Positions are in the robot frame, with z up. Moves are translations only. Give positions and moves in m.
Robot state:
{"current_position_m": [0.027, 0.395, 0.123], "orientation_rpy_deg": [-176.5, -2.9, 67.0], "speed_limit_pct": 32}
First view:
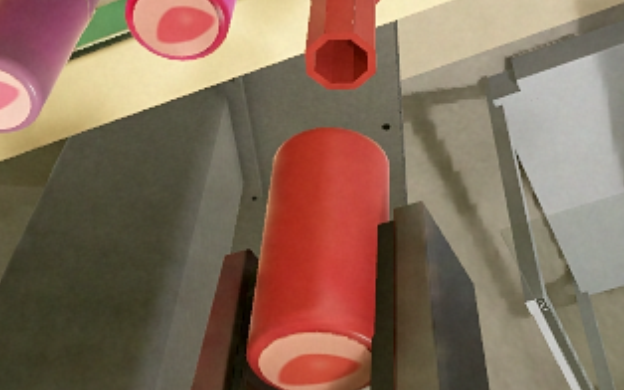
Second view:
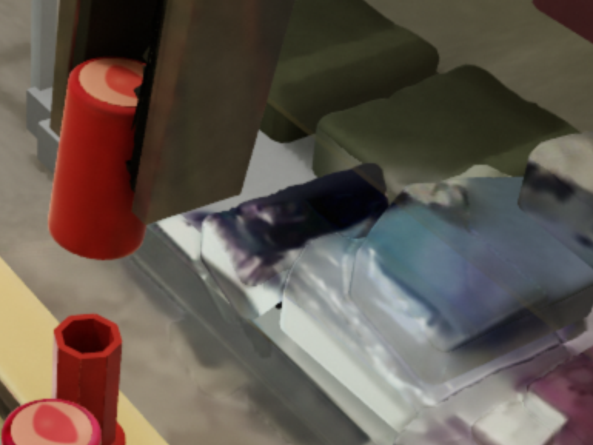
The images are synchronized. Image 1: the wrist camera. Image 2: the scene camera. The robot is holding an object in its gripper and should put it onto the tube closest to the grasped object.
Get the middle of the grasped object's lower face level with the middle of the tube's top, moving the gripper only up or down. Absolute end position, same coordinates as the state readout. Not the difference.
[0.027, 0.395, 0.098]
